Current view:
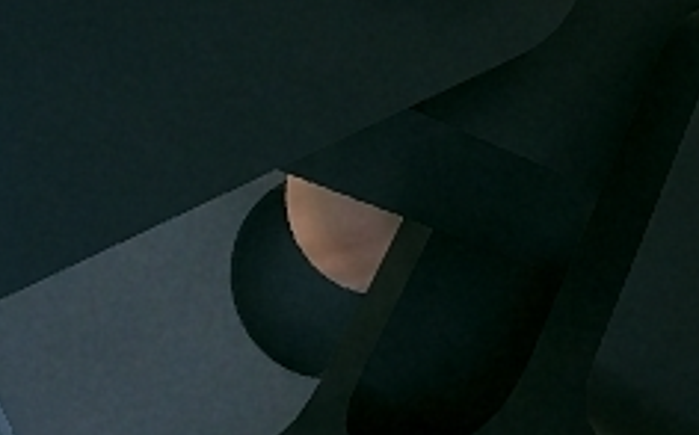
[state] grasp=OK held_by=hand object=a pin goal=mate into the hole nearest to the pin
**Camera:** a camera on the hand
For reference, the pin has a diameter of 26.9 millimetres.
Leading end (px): (375, 199)
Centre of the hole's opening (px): (332, 273)
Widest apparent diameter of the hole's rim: 207 px
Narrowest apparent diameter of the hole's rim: 192 px
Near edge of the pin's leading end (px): (286, 222)
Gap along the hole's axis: 14.1 mm
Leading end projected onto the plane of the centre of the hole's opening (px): (326, 214)
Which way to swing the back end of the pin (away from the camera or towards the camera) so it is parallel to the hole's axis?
Away
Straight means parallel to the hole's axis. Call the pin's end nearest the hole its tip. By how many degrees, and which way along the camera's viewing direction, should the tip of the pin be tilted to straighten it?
6° toward the camera
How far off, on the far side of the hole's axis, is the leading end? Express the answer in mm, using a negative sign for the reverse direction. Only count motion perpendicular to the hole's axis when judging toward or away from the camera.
+1.5
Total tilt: 6 degrees
